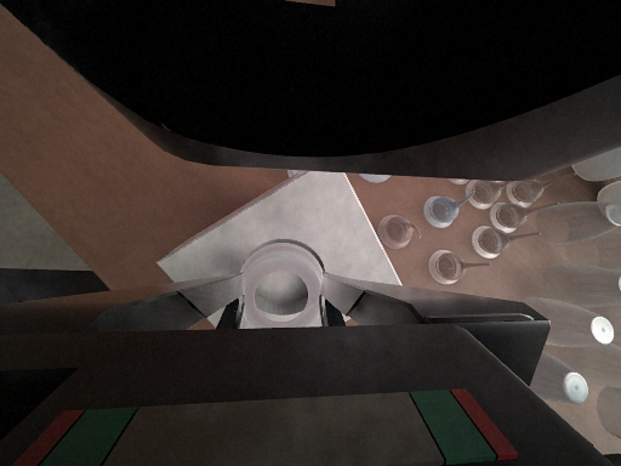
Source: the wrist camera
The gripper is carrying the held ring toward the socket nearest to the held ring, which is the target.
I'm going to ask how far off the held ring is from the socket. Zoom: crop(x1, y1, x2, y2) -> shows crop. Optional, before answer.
crop(180, 180, 330, 330)
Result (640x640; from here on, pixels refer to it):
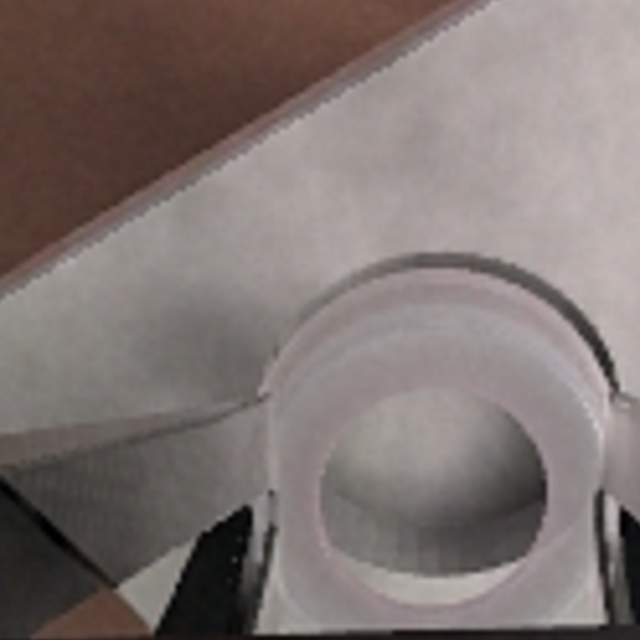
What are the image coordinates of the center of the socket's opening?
(442, 423)
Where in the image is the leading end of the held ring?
(438, 447)
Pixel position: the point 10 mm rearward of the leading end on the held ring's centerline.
(436, 474)
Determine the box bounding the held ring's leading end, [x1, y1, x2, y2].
[253, 268, 616, 620]
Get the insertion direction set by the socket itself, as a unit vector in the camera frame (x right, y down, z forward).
[-0.08, -0.30, 0.95]
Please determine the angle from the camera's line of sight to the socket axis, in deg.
29
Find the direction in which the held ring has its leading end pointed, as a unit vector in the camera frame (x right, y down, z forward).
[-0.10, -0.08, 0.99]
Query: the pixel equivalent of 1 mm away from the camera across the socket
7.0
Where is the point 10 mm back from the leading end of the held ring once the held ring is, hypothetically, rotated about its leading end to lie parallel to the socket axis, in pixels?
(435, 492)
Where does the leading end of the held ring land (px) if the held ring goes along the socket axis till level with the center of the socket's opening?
(440, 423)
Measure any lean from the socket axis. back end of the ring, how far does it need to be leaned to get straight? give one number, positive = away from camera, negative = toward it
+13°
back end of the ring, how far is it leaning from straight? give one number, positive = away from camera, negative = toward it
-13°
